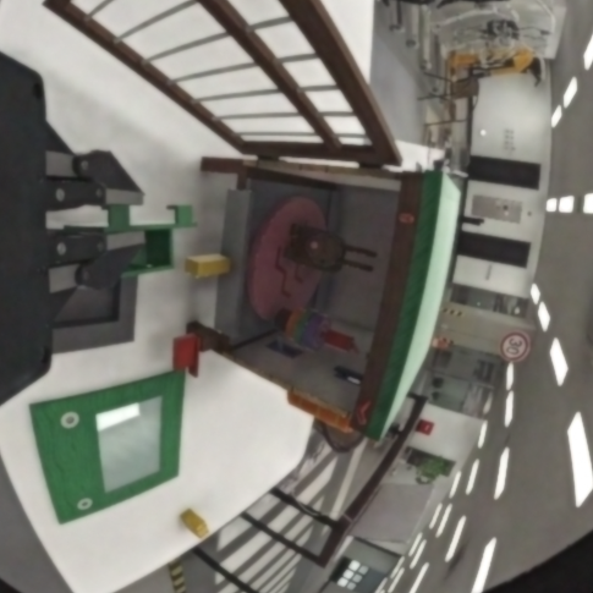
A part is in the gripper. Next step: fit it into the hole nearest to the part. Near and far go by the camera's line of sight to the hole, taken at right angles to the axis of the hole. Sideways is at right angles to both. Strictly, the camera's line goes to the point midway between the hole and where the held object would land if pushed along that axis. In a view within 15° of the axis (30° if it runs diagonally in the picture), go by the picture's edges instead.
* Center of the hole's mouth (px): (77, 302)
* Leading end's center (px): (108, 246)
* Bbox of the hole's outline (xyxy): [30, 275, 121, 331]
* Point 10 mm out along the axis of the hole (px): (82, 307)
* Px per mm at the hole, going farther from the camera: 1.2
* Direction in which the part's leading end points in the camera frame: [-0.83, 0.00, 0.55]
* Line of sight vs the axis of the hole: 30°
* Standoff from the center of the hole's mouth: 15.1 mm
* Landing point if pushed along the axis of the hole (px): (99, 241)
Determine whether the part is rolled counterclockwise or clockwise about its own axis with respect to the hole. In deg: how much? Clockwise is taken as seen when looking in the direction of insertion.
5° counterclockwise
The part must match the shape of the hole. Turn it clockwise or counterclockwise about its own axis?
Clockwise
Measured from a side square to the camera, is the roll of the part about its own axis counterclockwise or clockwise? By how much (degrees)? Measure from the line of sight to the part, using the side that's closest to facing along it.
11° counterclockwise
